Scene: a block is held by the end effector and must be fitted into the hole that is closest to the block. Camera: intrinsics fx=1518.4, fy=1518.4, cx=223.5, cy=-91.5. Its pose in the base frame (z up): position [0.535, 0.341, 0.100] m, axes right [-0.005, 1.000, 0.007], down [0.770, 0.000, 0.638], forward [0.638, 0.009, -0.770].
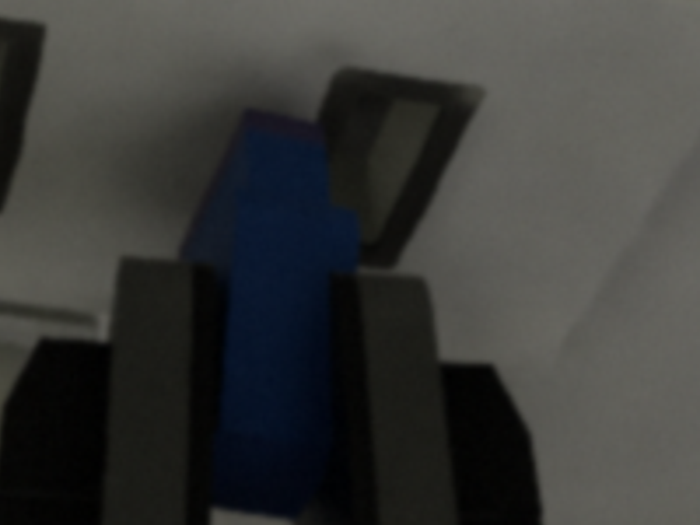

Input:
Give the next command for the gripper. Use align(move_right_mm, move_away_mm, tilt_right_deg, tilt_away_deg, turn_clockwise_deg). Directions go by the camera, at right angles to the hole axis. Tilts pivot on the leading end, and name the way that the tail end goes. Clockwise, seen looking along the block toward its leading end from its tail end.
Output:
align(10.1, 2.8, 0, 1, -4)
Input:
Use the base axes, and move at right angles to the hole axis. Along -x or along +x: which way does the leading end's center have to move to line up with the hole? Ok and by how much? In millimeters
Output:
1.9 mm +x
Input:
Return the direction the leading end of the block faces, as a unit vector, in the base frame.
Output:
[0.01, -0.01, -1.00]
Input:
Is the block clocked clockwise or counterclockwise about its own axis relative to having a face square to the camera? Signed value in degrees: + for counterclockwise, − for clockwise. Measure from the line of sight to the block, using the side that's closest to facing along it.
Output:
-20
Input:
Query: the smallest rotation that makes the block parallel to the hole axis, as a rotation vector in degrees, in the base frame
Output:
[0, 1, 0]
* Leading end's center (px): [248, 189]
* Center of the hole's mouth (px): [368, 176]
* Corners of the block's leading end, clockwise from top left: [245, 106], [324, 123], [250, 263], [177, 249]
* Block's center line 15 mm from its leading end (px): [253, 343]
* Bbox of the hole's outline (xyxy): [301, 95, 440, 248]
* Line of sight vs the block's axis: 49°
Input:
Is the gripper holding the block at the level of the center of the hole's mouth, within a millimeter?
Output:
No
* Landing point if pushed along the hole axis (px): [247, 161]
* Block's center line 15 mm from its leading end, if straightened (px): [252, 345]
